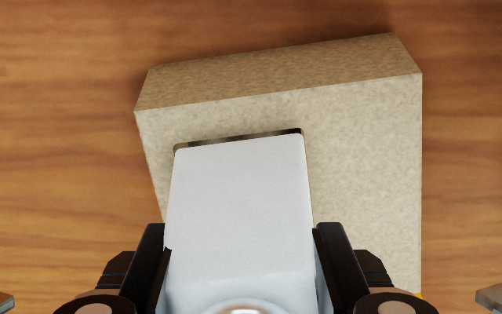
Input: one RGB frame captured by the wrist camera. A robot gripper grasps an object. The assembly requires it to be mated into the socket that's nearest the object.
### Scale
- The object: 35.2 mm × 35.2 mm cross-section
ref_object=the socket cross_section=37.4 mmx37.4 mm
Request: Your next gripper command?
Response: Swing the object's rear end 7.4 deg farther from the camera, pivoting on its leading end. Move the object 2.4 mm farther from the camera. Then push it straight in.
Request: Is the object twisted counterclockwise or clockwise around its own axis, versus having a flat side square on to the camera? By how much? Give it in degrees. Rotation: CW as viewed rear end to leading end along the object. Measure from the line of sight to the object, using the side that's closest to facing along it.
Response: Counterclockwise, 9.0 deg
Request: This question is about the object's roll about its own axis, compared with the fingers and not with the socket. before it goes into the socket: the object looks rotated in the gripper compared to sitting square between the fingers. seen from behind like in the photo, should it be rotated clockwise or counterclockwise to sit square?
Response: clockwise
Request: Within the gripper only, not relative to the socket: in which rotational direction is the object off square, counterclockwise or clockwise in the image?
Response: Counterclockwise
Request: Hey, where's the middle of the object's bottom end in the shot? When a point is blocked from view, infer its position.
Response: (247, 196)
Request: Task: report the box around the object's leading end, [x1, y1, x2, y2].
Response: [174, 130, 315, 256]
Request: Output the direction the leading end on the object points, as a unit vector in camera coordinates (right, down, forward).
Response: [0.00, -0.39, 0.92]
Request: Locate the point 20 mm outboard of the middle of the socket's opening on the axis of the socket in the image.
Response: (246, 232)
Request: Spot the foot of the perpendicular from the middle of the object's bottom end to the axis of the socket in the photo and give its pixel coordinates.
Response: (246, 203)
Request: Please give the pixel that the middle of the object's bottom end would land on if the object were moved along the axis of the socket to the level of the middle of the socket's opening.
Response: (247, 183)
